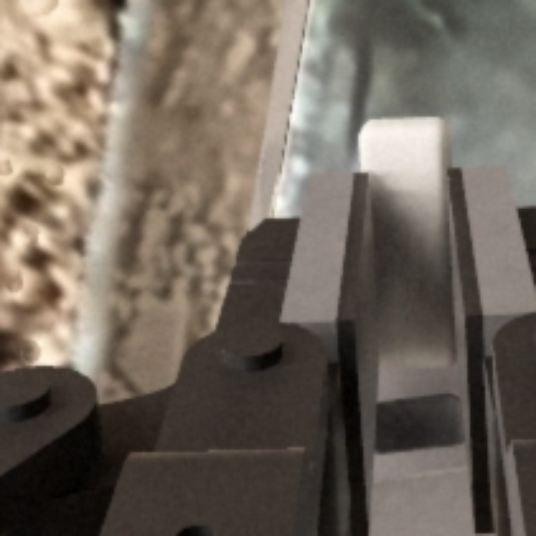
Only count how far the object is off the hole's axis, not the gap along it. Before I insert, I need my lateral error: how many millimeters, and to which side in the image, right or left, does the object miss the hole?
0.6 mm, right
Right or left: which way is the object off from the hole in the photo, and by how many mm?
Right, 0.6 mm
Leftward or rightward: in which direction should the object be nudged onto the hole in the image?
Leftward
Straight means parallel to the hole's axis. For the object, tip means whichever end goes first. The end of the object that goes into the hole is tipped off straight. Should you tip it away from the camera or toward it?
away
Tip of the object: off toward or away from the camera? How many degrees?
Toward, 27°
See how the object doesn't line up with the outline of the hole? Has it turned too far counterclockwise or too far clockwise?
clockwise
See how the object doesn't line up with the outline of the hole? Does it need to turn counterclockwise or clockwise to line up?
counterclockwise
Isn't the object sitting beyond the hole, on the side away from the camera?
Yes
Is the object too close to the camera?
No.
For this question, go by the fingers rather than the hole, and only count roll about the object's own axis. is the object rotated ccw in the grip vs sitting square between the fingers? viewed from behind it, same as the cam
no
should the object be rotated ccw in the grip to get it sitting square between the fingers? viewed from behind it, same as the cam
yes
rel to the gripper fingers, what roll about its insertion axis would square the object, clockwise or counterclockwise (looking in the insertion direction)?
counterclockwise
